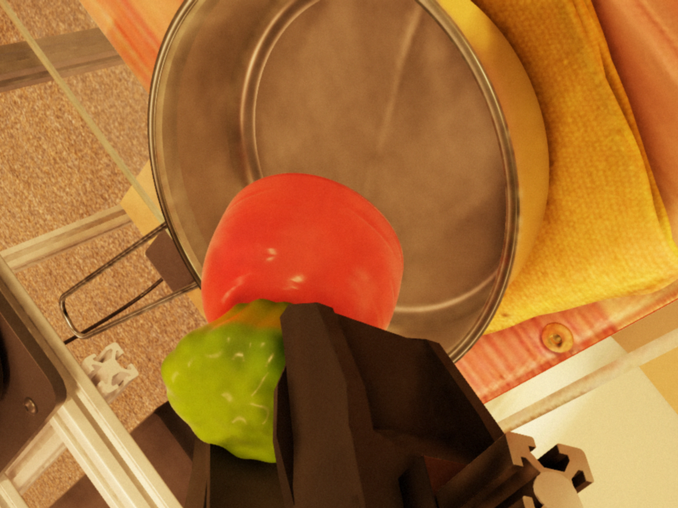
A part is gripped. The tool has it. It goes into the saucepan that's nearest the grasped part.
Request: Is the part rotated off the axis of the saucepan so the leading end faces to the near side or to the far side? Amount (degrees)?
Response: 11 deg to the far side
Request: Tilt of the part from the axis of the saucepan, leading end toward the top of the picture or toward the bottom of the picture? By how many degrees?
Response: 25 deg up
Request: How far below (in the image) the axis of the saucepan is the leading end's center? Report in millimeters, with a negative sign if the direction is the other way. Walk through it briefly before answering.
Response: Leading end at [312, 249], saucepan at [310, 190]
Gap along the axis ≈ 11.0 mm
Pushed straight in, it lands at [343, 231]
Its miss has a component of 51.2 px toward the bottom of the picture
Scale that way ≈ 4.76 px/mm
Offset = 51.2 / 4.76 = 10.8 mm
Final answer: 10.8
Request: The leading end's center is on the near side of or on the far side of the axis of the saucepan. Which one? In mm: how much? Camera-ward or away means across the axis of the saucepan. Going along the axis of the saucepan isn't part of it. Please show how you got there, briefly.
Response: Leading end at [312, 249], saucepan at [310, 190]
Gap along the axis ≈ 11.0 mm
Pushed straight in, it lands at [343, 231]
Its miss has a component of 10.9 px to the near side
Scale that way ≈ 3.58 px/mm
Offset = 10.9 / 3.58 = 3.0 mm
Final answer: 3.0 mm to the near side
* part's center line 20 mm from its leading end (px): [288, 317]
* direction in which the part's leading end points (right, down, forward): [0.21, -0.66, 0.72]
